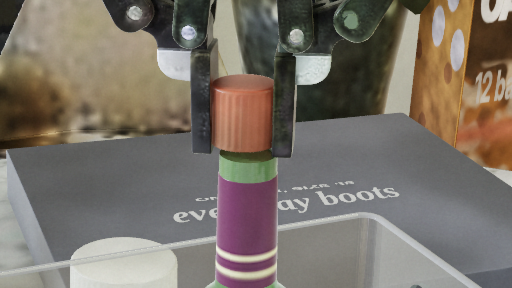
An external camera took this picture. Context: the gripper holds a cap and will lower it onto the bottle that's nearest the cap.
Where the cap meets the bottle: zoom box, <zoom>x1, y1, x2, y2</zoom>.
<zoom>170, 60, 320, 210</zoom>
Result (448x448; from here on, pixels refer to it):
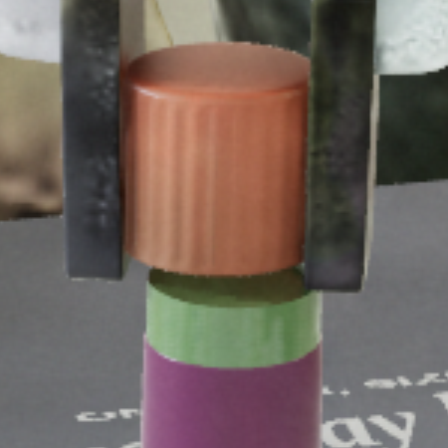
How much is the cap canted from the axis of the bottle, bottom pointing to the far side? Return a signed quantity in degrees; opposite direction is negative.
0
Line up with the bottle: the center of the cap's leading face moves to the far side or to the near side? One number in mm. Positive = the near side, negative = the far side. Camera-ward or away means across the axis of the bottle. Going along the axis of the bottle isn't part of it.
3.8
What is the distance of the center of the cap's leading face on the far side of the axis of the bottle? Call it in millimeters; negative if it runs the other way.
3.8
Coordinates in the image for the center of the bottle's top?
[234, 276]
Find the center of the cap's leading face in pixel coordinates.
[220, 243]
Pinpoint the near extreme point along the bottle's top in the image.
[234, 307]
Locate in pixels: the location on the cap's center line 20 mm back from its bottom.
[223, 82]
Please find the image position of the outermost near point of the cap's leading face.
[219, 277]
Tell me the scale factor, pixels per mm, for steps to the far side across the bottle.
3.0
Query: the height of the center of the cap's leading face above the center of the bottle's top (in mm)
2.8 mm
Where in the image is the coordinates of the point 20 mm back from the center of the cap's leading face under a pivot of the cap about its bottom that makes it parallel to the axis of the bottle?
[223, 82]
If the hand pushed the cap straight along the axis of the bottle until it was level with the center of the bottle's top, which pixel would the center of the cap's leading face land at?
[220, 264]
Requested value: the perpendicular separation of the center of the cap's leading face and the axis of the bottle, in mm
4.2 mm
